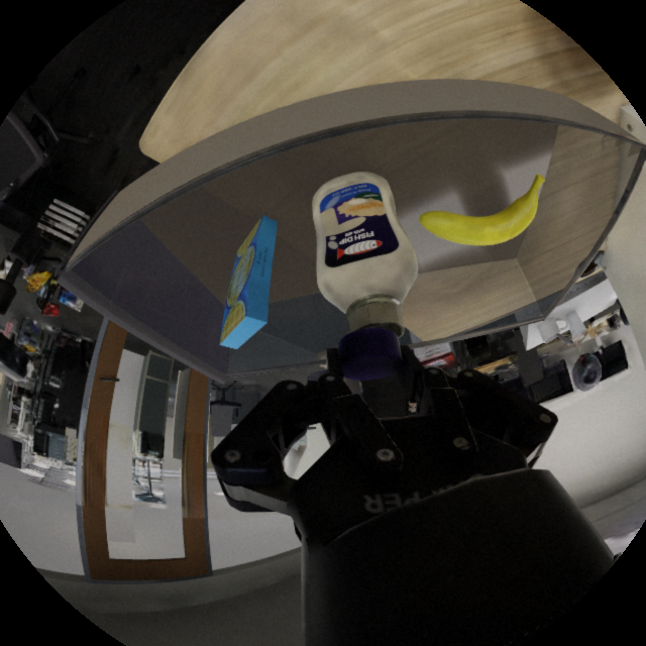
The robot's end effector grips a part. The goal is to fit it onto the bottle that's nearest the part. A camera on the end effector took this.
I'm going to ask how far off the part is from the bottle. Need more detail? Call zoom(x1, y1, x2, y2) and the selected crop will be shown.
zoom(290, 270, 450, 430)
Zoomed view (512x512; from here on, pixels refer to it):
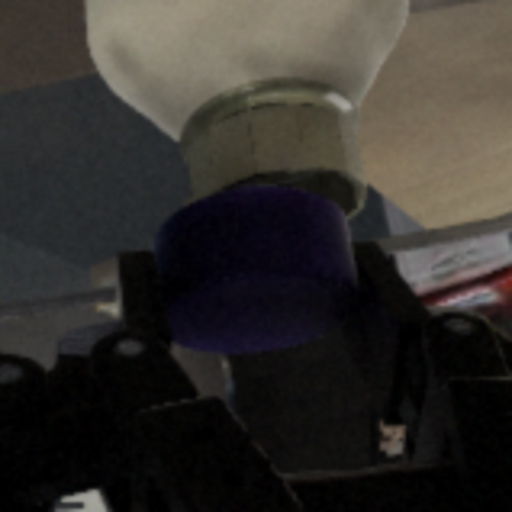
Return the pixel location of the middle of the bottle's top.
(281, 210)
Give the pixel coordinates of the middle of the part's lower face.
(248, 238)
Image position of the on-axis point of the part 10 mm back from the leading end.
(254, 283)
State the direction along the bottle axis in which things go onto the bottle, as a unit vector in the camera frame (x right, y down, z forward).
[-0.05, -0.88, 0.48]
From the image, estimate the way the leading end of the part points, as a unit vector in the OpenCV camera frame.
[-0.04, -0.85, 0.53]
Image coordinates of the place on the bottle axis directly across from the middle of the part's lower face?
(285, 232)
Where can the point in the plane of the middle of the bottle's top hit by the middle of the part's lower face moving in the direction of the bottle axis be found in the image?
(245, 216)
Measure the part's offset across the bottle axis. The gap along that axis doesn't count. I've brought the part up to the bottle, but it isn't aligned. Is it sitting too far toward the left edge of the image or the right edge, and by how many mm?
The left edge, 7.6 mm
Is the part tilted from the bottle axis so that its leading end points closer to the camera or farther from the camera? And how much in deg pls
4 degrees farther
